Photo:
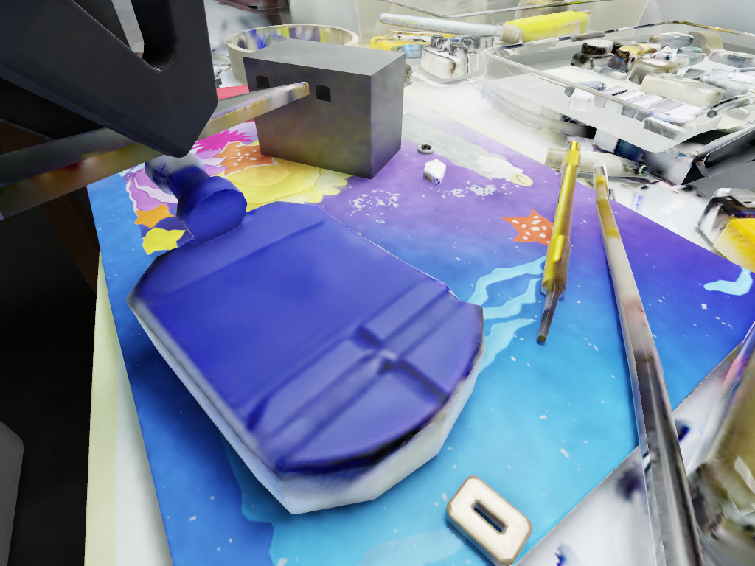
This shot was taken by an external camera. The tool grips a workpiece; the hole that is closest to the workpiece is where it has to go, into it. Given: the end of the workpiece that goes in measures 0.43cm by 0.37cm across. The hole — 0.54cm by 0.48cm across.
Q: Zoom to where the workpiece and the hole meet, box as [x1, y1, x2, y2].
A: [220, 40, 350, 170]
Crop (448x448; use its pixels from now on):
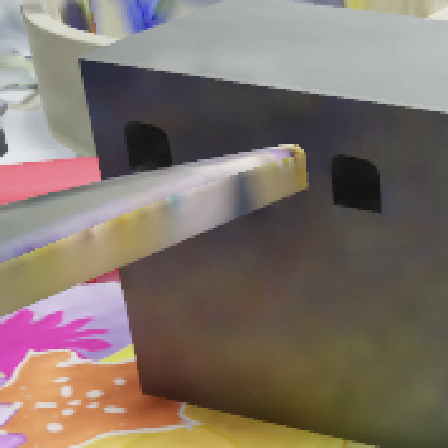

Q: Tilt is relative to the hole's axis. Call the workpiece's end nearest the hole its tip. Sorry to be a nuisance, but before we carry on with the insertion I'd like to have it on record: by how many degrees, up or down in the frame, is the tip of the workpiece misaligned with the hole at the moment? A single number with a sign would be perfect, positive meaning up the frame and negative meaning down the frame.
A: -5°

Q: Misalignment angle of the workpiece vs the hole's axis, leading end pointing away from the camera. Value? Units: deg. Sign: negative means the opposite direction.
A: 10

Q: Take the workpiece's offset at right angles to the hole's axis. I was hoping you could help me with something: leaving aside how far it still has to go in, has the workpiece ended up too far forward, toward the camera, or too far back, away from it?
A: forward

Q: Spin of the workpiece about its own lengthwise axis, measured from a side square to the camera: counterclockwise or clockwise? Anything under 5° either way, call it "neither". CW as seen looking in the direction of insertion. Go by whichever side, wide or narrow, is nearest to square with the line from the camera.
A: clockwise

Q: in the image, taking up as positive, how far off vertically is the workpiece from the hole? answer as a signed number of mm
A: +3.8 mm

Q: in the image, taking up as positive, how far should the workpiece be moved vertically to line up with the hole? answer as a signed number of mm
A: -3.8 mm
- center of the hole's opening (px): [355, 183]
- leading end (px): [298, 164]

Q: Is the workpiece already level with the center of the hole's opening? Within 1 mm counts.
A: no
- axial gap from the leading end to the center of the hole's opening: 11.0 mm
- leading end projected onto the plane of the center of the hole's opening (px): [358, 130]
